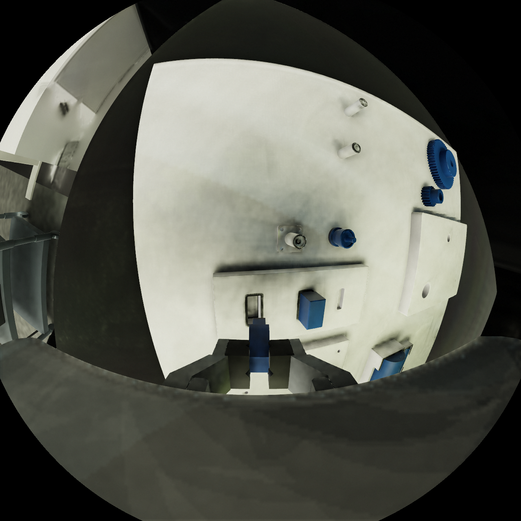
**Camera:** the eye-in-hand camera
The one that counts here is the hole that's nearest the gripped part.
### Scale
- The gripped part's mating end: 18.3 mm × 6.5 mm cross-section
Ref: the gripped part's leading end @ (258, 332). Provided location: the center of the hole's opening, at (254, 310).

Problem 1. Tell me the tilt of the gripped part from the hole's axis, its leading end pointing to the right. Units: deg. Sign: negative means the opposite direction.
11.4
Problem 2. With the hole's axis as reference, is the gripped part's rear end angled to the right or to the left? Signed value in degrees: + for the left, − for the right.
11.4
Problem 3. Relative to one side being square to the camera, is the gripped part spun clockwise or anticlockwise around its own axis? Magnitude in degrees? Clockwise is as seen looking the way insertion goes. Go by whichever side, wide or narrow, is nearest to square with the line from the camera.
Clockwise, 0.7°
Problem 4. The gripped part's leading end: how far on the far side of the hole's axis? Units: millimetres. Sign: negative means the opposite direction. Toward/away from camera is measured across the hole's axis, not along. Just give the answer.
1
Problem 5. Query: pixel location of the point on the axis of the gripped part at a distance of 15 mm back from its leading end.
(259, 349)
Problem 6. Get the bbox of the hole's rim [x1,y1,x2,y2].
[247, 295, 261, 325]
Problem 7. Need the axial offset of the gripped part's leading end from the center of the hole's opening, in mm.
23 mm
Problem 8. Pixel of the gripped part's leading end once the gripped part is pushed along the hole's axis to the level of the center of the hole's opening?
(251, 313)
